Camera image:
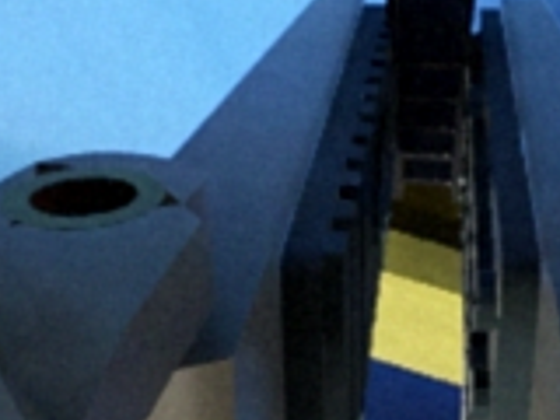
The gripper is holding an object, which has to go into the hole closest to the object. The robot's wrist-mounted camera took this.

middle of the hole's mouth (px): (425, 197)
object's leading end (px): (428, 181)
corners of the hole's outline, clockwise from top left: (387, 143), (490, 175), (464, 253), (358, 220)
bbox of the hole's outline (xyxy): [358, 143, 490, 253]
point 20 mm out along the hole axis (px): (426, 120)
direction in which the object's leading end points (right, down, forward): [-0.06, 0.38, 0.92]
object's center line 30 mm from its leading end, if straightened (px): (431, 45)
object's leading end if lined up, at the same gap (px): (425, 185)
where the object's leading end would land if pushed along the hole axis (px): (427, 193)
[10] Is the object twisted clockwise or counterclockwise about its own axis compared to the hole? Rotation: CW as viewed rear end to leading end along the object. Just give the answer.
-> counterclockwise
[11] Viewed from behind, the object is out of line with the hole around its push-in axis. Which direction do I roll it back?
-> Clockwise
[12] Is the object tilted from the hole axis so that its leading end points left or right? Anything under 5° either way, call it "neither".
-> neither
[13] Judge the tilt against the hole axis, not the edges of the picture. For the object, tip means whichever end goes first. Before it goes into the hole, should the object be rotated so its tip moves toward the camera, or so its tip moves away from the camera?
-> It should be rotated so its tip moves away from the camera.
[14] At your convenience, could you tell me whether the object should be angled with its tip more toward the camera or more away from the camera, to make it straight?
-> Away
